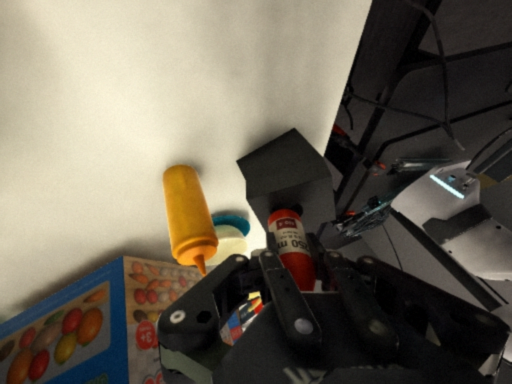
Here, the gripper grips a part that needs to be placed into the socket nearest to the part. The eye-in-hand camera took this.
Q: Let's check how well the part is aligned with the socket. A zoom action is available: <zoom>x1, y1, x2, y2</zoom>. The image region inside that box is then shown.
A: <zoom>220, 170, 370, 320</zoom>
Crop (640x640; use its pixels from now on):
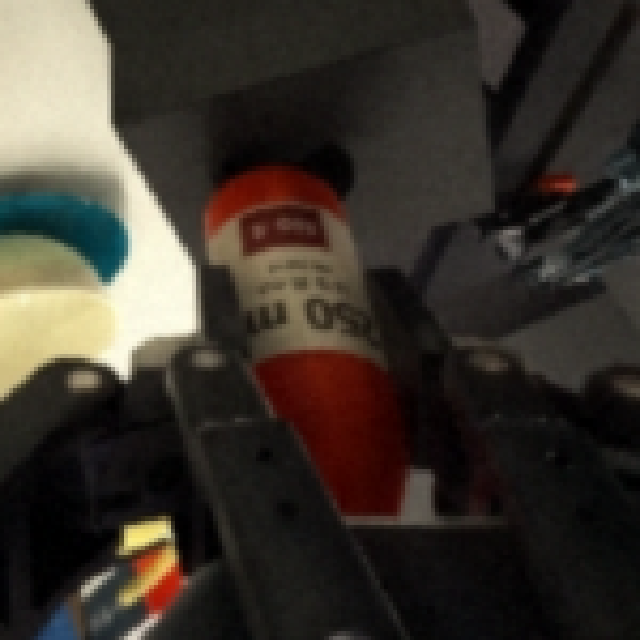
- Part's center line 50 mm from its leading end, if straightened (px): [311, 421]
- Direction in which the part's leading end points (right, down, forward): [-0.02, -0.55, 0.84]
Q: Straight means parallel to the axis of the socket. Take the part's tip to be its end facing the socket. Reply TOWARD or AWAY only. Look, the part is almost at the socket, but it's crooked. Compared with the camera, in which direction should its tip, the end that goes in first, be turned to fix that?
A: TOWARD
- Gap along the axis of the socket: 8.4 mm
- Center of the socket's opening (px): [282, 184]
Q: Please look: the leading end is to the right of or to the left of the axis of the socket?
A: Left
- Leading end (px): [270, 214]
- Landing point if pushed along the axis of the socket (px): [265, 186]
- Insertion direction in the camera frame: [-0.06, -0.71, 0.70]
